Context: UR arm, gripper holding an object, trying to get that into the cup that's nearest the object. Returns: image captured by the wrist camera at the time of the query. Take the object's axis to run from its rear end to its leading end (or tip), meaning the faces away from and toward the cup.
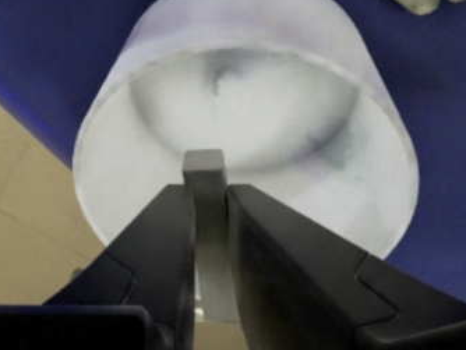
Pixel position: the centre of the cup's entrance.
(234, 190)

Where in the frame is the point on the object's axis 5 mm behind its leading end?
(212, 242)

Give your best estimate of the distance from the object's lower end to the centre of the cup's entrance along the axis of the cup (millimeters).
9 mm

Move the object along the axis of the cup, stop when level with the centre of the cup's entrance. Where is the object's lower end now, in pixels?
(216, 192)

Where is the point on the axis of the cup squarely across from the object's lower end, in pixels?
(233, 222)

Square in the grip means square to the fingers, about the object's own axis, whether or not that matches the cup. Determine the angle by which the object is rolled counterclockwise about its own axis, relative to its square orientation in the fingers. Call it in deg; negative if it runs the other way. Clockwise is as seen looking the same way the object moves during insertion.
8

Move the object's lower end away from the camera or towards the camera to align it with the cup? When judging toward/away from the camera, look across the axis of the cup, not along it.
towards

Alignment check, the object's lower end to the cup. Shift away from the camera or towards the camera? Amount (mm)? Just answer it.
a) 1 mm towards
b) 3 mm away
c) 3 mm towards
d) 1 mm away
a

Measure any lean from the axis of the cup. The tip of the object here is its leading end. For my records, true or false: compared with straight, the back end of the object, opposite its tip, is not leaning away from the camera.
True

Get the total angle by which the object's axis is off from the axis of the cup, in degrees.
6°
